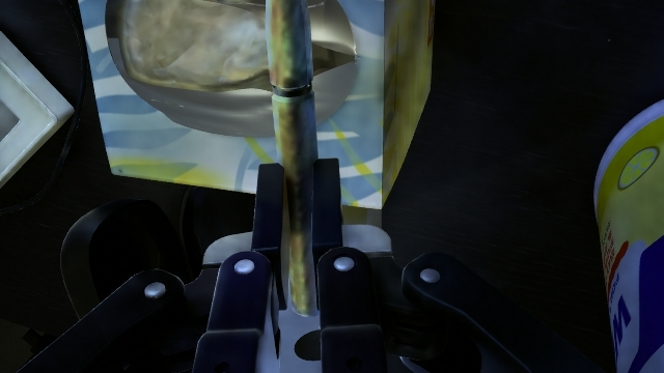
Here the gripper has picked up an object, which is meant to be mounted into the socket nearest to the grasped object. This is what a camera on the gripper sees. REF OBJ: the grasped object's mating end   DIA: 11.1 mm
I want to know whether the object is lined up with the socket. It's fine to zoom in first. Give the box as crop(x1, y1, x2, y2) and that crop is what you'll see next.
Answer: crop(230, 173, 430, 373)
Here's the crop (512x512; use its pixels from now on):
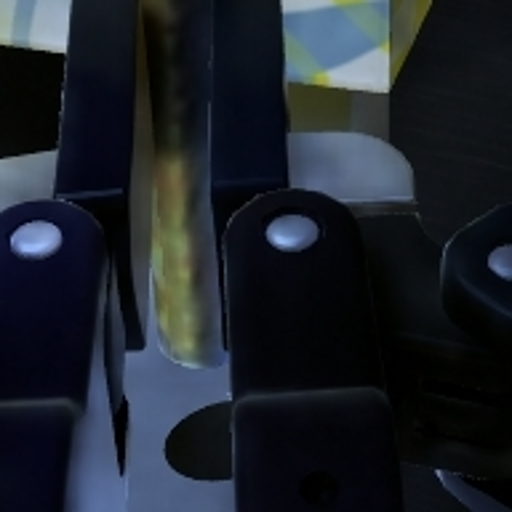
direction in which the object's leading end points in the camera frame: [0.04, 0.86, 0.52]

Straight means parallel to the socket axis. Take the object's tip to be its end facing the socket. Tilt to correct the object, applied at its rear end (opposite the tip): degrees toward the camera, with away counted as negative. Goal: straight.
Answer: -7°

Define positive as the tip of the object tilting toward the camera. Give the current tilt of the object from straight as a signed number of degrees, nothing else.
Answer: -7
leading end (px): (204, 343)
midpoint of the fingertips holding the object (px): (181, 43)
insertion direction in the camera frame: [0.17, 0.89, 0.42]
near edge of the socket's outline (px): (234, 478)
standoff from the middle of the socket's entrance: 0.0169 m

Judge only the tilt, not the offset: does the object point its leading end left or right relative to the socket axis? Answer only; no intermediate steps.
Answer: left

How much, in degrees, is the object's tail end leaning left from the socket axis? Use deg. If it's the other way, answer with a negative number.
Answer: -6
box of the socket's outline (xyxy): [163, 400, 287, 481]
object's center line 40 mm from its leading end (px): (182, 67)
